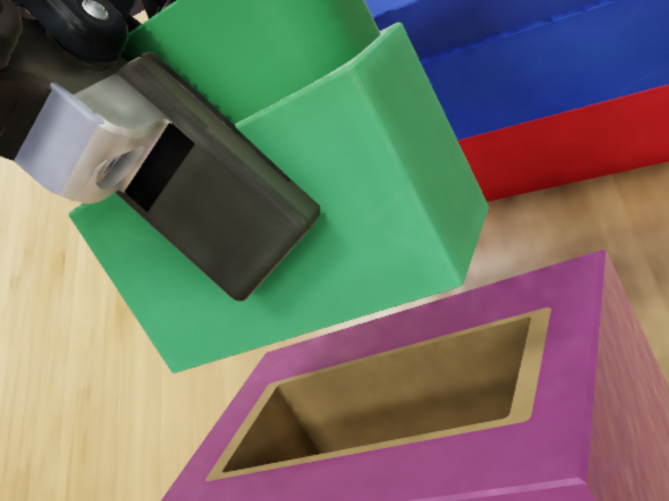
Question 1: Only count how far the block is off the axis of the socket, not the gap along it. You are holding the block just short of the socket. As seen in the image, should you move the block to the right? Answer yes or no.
No
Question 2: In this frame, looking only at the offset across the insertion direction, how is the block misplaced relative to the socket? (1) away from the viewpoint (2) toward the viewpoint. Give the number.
2
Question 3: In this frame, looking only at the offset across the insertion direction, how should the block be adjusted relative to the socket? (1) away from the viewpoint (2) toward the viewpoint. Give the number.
1
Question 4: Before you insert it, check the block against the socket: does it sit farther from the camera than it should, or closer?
Closer
